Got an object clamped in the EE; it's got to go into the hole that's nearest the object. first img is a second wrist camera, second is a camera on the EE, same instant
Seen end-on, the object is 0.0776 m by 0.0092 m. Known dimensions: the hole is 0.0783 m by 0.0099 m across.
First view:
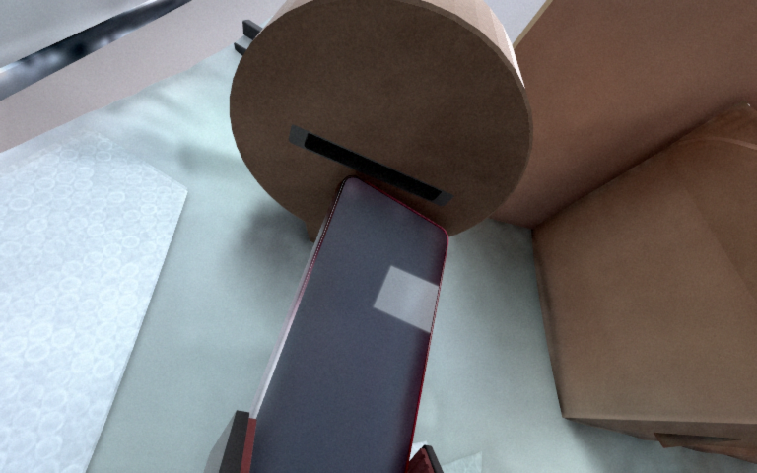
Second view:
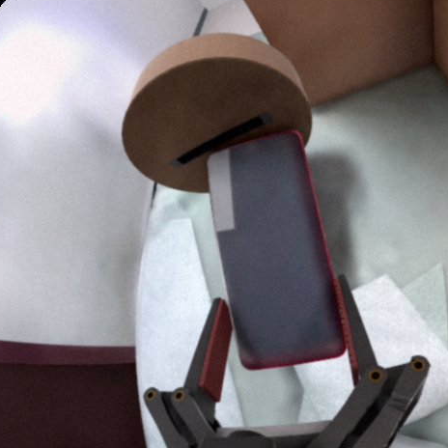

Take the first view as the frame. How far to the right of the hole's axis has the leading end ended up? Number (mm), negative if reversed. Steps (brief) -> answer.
Leading end at [399, 205], hole at [376, 170]
Gap along the axis ≈ 3.8 mm
Pushed straight in, it lands at [400, 200]
Its miss has a component of 28.3 px to the right
Scale that way ≈ 1.75 px/mm
Offset = 28.3 / 1.75 = 16.2 mm
Final answer: +16.2
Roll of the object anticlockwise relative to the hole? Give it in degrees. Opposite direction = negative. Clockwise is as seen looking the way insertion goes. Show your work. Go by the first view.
Across its leading end, its midline runs from [349, 175] to [442, 231]
Matched to the hole, that would run from [345, 180] to [448, 228]
So it's rolled about 11° clockwise
Final answer: -11
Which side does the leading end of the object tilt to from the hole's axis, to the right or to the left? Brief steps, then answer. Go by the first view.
Leading end at [399, 205]
50 mm back along its center line: [377, 285]
If it were straight, that would be at [391, 282]
The difference has a component of 12.5 px to the left
At about 1.96 px/mm, that's 12.5 / 1.96 = 6.4 mm
Its tail end leans asin(6.4 / 50) = 7° that way, so its leading end points to the right
Final answer: Right
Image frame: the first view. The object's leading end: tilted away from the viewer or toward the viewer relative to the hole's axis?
Toward
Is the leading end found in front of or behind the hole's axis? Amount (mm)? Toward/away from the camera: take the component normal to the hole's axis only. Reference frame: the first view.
21.8 mm behind
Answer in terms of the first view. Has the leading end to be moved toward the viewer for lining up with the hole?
Yes
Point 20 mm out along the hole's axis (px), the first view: [370, 198]
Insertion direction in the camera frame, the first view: [0.12, -0.82, 0.56]
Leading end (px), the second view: [251, 142]
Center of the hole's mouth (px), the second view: [217, 141]
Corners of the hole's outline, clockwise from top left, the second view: [175, 159], [258, 116], [264, 124], [183, 164]
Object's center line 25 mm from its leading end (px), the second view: [256, 170]
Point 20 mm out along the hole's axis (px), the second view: [218, 160]
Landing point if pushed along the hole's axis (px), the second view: [251, 139]
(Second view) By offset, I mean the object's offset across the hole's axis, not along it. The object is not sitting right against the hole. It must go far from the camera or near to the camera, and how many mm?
Near to the camera, by 2.7 mm.
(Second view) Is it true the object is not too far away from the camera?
No
